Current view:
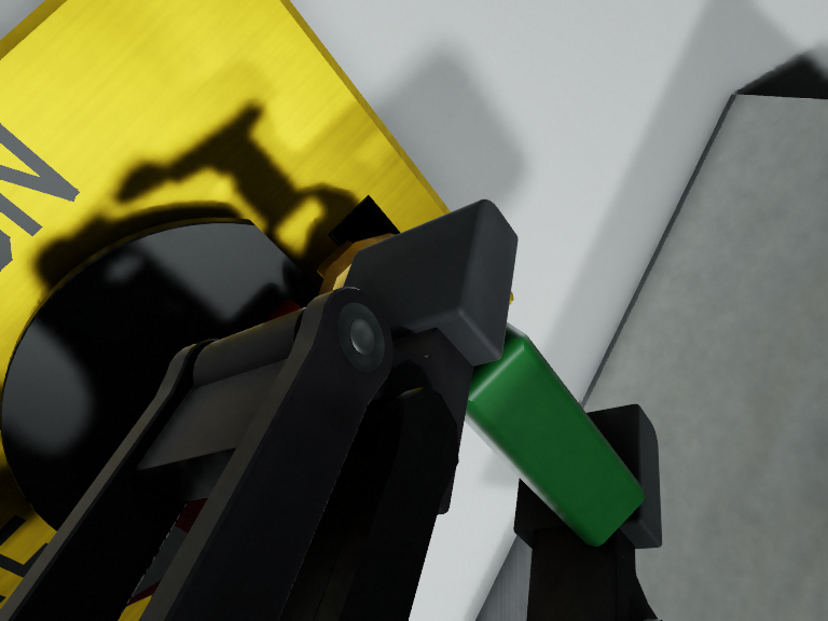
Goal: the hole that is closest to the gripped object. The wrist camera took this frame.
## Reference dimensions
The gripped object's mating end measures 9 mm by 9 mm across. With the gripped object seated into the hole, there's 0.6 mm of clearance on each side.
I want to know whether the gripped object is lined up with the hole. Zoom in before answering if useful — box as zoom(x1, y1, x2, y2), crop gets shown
zoom(190, 130, 440, 380)
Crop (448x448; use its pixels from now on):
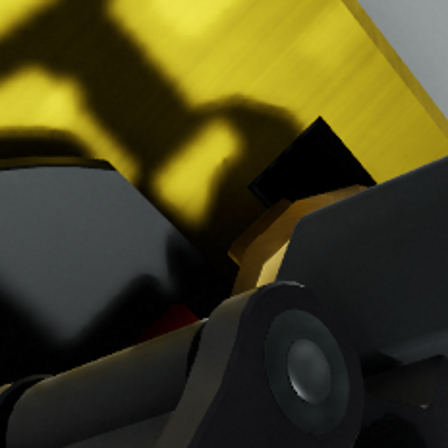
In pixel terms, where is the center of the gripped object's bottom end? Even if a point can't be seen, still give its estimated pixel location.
[271, 244]
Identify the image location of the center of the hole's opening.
[315, 186]
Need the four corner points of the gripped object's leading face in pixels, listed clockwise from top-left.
[224, 244], [275, 196], [317, 243], [268, 290]
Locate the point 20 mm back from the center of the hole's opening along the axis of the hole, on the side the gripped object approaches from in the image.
[387, 231]
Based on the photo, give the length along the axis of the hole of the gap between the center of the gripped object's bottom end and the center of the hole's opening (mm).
1.0 mm
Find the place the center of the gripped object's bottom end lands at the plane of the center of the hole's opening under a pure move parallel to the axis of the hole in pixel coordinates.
[268, 241]
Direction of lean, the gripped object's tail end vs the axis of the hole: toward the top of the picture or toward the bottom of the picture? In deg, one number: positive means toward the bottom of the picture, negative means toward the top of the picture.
1
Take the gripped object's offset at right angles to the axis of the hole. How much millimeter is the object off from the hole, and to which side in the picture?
6.0 mm to the left
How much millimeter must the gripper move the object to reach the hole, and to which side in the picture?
6.0 mm to the right
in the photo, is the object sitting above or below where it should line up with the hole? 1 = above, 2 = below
2
